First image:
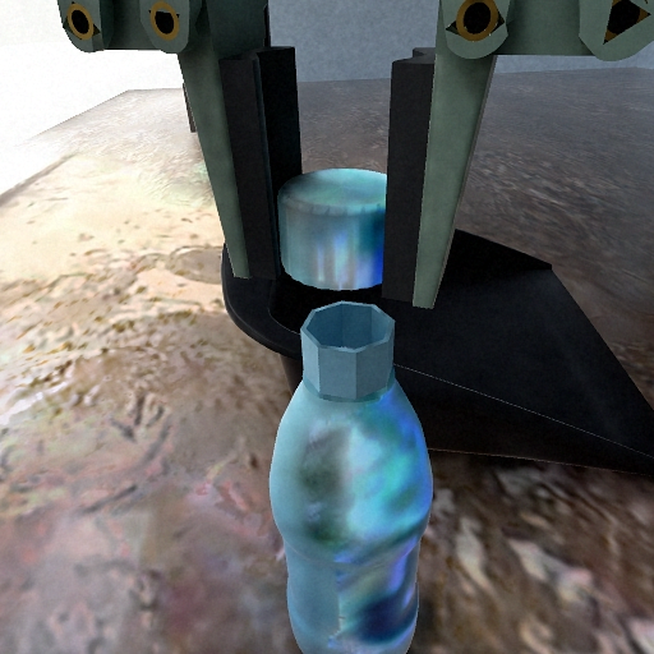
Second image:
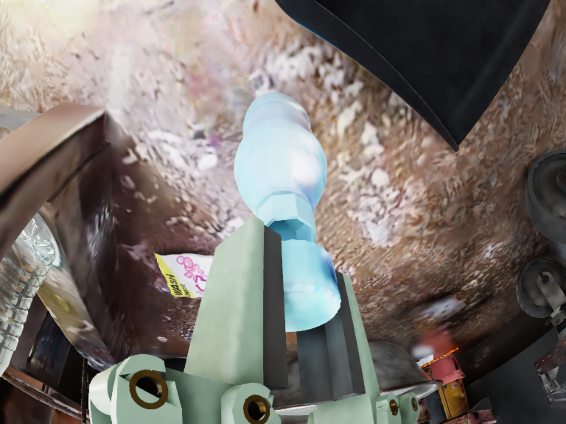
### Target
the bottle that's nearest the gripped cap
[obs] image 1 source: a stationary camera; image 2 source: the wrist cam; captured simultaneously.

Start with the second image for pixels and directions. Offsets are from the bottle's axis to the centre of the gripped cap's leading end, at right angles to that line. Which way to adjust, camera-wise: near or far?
Far.

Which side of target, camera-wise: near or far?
Near.
